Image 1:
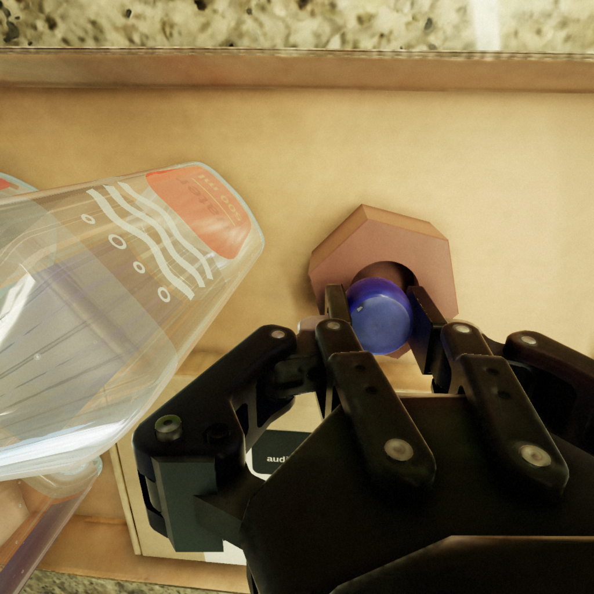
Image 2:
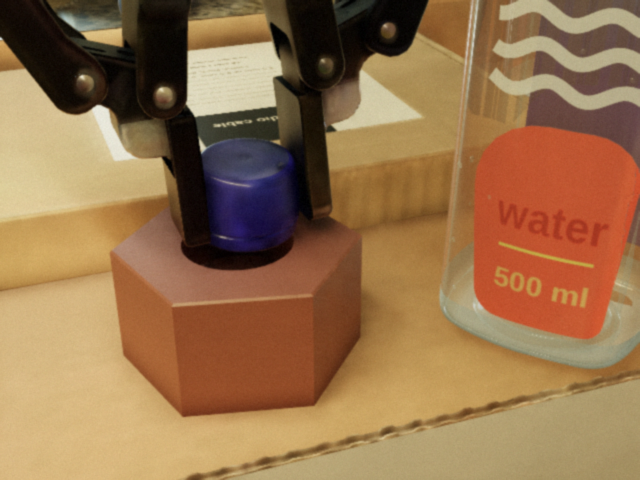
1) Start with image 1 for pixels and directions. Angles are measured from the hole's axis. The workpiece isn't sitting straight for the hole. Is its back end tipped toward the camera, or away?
Toward
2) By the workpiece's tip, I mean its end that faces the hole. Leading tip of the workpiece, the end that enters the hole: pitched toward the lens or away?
Away
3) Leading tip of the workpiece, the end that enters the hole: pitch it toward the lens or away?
Toward the lens
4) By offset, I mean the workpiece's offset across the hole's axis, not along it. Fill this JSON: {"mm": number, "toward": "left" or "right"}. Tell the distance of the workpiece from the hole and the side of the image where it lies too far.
{"mm": 6.2, "toward": "left"}
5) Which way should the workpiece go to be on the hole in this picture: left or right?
right
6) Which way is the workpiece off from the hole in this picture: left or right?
left
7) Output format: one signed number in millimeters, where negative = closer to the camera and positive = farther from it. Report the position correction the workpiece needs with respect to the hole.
-4.2
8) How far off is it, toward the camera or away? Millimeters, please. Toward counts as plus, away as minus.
-4.2 mm
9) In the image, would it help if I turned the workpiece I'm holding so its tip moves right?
Yes
